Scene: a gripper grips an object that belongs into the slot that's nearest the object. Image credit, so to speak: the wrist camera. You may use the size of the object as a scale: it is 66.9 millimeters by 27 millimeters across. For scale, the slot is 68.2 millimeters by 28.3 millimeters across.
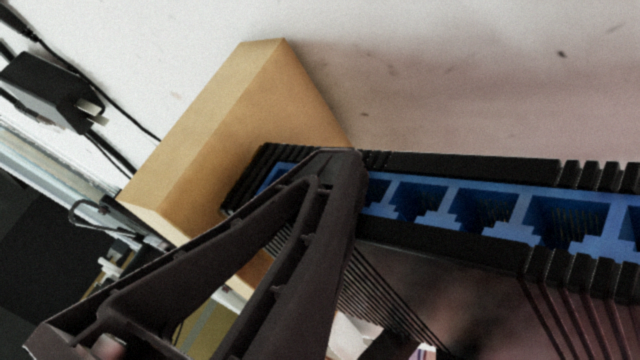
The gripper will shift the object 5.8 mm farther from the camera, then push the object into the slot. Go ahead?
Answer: No. Tilt the object's tail end 6° farther from the camera, pivoting on its leading end. Then make that move, and push it straight in.
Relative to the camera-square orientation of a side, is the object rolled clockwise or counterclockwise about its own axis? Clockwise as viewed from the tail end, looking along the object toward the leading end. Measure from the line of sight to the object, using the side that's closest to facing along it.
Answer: Clockwise
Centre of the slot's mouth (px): (291, 231)
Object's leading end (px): (299, 232)
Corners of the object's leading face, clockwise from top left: (263, 140), (361, 250), (329, 309), (214, 208)
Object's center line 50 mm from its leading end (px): (420, 263)
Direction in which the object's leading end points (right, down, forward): [-0.69, -0.08, 0.71]
